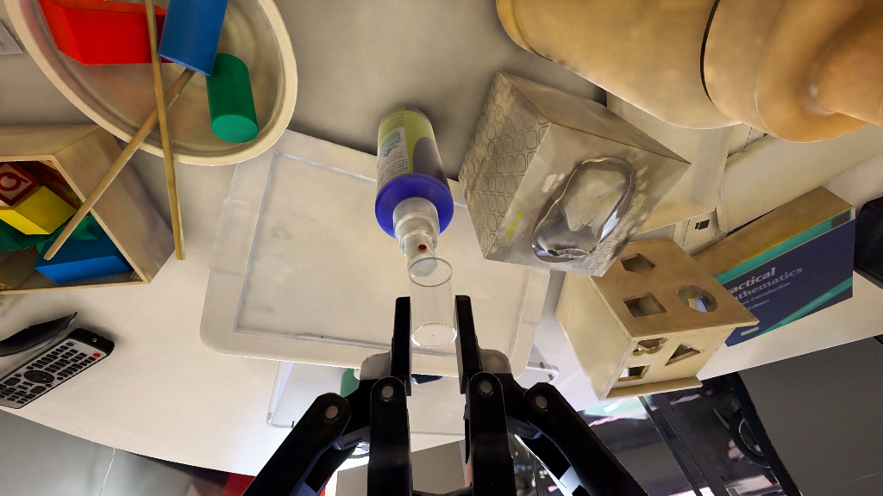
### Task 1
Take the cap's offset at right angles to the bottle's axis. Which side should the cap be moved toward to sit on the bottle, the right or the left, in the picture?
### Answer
left

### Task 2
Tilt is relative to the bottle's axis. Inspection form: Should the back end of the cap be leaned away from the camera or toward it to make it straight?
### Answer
The back end should be leaned 5° toward the camera.

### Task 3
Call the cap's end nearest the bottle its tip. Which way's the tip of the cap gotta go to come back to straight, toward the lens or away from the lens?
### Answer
Away

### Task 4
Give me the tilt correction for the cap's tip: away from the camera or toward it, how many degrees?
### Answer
Away from the camera, 5°

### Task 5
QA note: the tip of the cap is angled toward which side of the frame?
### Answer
Right

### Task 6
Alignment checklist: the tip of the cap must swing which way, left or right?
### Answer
left

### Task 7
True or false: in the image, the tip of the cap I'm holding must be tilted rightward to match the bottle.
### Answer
False
